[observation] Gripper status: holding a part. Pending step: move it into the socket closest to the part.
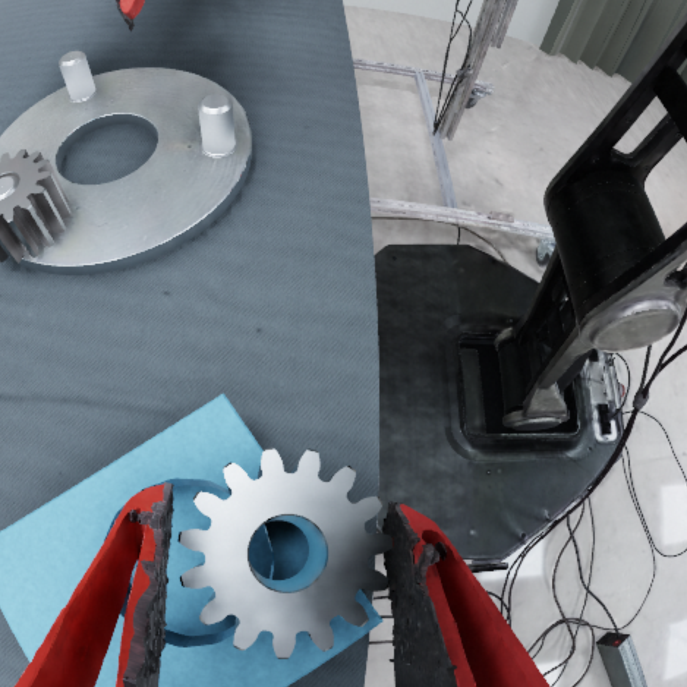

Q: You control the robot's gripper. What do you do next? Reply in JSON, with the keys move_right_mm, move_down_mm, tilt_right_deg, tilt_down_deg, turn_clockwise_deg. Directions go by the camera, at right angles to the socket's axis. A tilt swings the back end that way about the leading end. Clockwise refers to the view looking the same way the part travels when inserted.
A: {"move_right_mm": -23.0, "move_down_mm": 3.5, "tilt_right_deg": -2, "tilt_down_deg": 0, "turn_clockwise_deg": 0}
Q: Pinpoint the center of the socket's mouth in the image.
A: (185, 563)
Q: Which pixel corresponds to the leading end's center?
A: (278, 550)
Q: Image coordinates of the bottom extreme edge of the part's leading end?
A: (278, 634)
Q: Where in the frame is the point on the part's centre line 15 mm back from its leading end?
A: (283, 552)
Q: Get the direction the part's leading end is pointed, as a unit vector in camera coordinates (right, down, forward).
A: [0.01, 0.37, 0.93]
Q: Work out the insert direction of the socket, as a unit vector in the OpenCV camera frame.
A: [0.03, 0.37, 0.93]
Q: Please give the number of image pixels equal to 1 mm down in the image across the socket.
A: 3.9
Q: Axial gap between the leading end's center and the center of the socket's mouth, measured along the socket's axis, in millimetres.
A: Unclear when looking along the axis: probably 0 to 7 mm. A side view would settle it.
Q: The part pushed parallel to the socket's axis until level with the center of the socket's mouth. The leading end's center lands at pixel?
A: (277, 550)
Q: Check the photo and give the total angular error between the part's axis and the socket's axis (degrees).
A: 2
